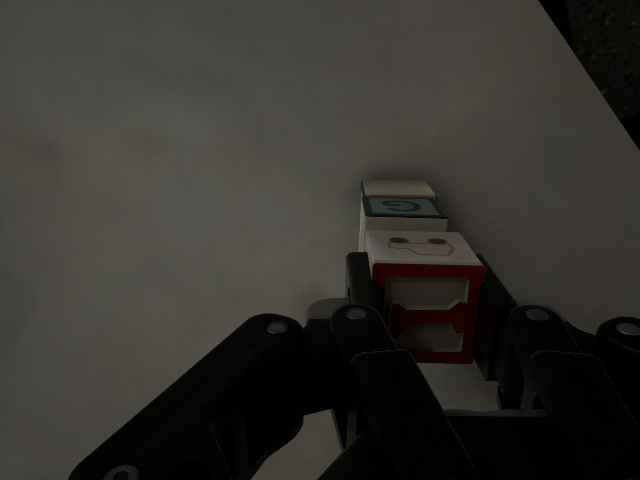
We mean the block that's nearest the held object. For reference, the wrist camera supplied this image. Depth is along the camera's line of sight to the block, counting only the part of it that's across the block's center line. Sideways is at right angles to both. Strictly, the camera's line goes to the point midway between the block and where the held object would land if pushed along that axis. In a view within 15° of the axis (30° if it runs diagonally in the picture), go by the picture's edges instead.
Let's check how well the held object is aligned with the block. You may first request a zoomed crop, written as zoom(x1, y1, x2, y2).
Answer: zoom(270, 140, 480, 350)
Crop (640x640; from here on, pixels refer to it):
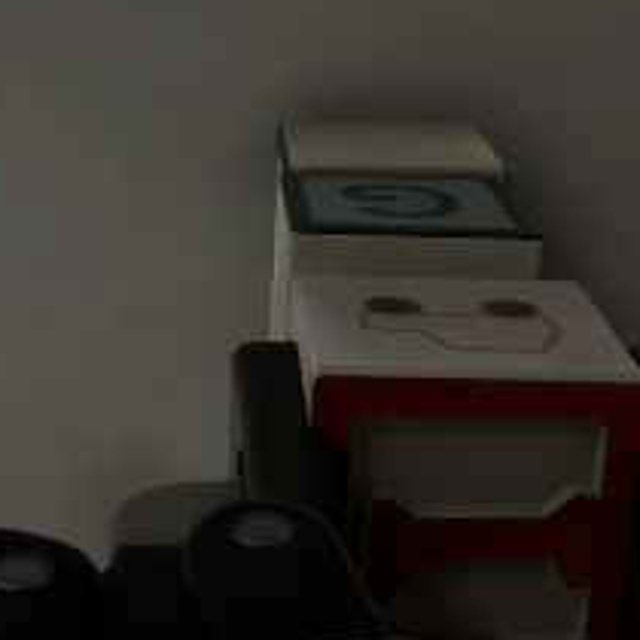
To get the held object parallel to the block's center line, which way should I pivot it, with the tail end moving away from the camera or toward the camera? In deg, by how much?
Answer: toward, 1°
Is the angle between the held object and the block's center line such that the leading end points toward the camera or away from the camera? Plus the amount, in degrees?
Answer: toward, 1°
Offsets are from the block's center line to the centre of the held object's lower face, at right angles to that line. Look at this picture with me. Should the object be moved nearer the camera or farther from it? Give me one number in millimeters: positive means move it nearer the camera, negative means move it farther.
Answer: -1.7 mm
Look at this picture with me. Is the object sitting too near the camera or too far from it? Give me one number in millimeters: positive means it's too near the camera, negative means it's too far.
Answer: +1.7 mm
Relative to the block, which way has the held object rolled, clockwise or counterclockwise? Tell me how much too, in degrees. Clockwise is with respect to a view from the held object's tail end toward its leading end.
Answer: 0°
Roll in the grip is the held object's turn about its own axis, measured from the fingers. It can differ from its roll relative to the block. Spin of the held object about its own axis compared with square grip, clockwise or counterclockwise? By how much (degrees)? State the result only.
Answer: 0°
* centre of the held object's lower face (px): (425, 409)
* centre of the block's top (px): (408, 353)
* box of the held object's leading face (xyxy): [279, 271, 580, 539]
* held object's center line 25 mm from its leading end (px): (462, 510)
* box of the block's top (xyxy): [276, 227, 547, 473]
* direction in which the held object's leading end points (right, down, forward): [0.02, -0.32, 0.95]
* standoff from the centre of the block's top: 22.1 mm
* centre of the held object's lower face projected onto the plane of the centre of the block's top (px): (401, 341)
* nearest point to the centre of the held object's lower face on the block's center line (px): (434, 422)
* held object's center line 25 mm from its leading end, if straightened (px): (461, 507)
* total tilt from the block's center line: 1°
